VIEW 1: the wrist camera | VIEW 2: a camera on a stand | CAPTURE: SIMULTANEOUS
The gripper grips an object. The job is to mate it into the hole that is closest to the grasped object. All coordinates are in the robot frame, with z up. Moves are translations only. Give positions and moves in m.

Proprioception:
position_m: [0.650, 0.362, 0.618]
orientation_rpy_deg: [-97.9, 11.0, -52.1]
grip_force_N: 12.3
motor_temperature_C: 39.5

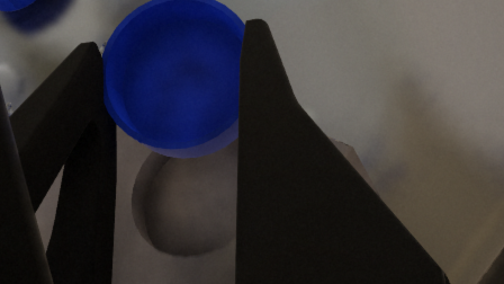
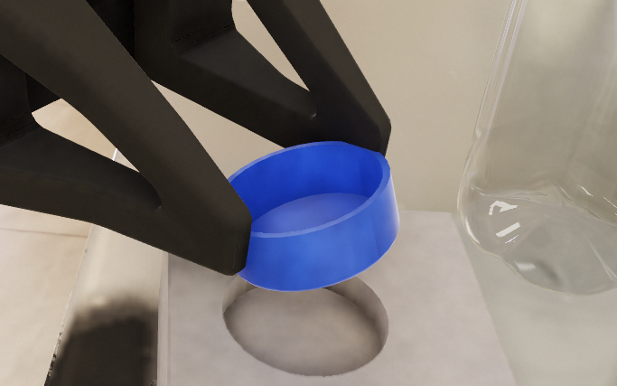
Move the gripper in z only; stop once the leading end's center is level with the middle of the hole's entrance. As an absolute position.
[0.650, 0.362, 0.592]
